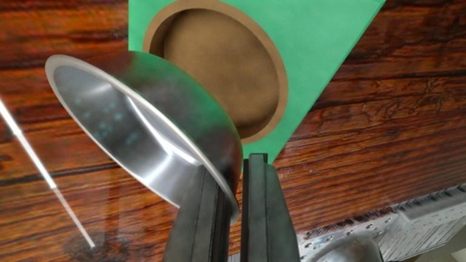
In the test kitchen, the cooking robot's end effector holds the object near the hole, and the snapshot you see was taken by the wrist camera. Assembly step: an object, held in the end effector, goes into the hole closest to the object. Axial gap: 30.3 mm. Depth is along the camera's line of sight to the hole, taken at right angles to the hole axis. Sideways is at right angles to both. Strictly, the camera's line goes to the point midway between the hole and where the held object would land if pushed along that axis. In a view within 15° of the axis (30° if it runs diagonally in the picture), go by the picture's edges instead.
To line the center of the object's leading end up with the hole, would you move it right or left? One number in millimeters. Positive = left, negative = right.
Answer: 0.4
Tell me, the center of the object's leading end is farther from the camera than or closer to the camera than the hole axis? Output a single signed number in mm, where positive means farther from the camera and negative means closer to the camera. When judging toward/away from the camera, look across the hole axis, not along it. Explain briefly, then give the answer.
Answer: Leading end at [181, 115], hole at [209, 84]
Gap along the axis ≈ 30.3 mm
Pushed straight in, it lands at [215, 80]
Its miss has a component of 7.1 px closer to the camera
Scale that way ≈ 1.66 px/mm
Offset = 7.1 / 1.66 = 4.3 mm
=> -4.3
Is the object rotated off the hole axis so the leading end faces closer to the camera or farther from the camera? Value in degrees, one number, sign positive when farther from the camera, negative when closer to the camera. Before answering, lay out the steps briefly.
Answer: Leading end at [181, 115]
20 mm back along its center line: [144, 154]
If it were straight, that would be at [149, 149]
The difference has a component of 8.4 px farther from the camera
At about 1.58 px/mm, that's 8.4 / 1.58 = 5.3 mm
Its back end leans asin(5.3 / 20) = 15° that way, so its leading end points closer to the camera
=> -15
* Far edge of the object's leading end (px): [164, 134]
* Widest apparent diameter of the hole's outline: 147 px
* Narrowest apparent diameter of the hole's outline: 113 px
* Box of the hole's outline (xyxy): [149, 8, 279, 139]
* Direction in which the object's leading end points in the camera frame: [0.52, -0.68, 0.51]
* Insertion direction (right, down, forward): [0.37, -0.59, 0.71]
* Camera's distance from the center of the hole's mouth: 12.3 cm
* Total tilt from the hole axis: 15°
